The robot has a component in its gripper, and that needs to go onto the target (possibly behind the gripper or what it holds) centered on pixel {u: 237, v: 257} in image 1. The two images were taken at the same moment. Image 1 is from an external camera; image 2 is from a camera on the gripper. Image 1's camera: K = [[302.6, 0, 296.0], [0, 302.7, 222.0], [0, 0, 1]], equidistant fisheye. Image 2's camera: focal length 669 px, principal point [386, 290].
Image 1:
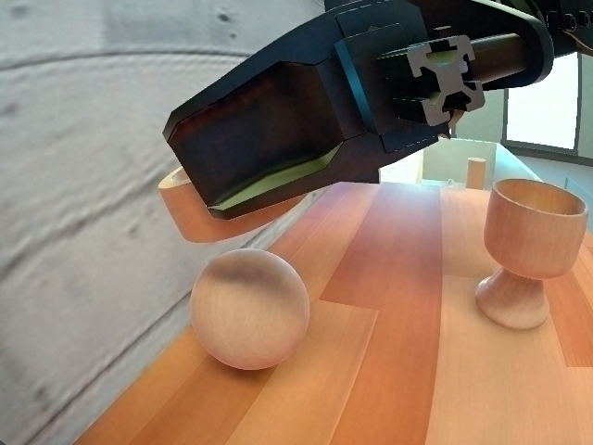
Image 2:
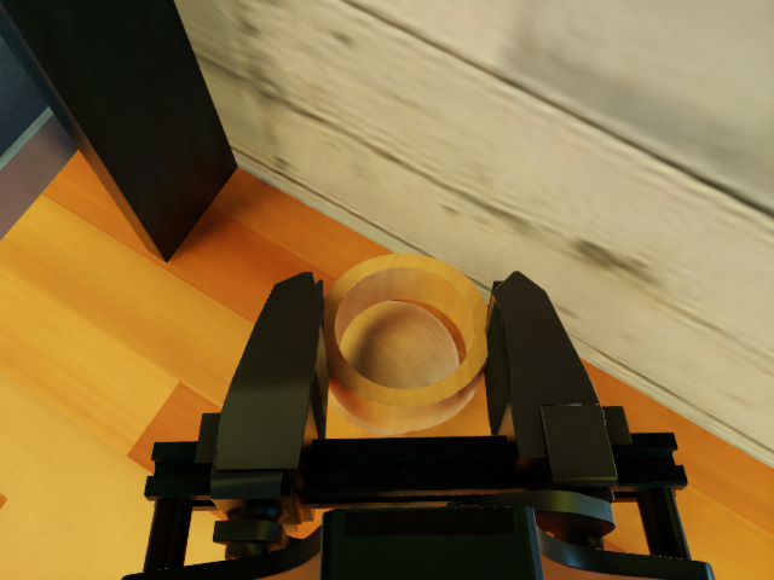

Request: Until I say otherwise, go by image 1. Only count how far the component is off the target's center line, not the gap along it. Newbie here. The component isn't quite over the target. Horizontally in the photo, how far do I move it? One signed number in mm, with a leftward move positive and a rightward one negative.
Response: +4.9 mm

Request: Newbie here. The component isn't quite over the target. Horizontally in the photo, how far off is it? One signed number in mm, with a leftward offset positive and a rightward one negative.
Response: -4.9 mm

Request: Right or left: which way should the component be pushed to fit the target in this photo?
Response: It should be pushed to the left.

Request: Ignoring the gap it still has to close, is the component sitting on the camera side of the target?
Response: No

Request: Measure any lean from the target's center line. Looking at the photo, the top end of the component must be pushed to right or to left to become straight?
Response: right
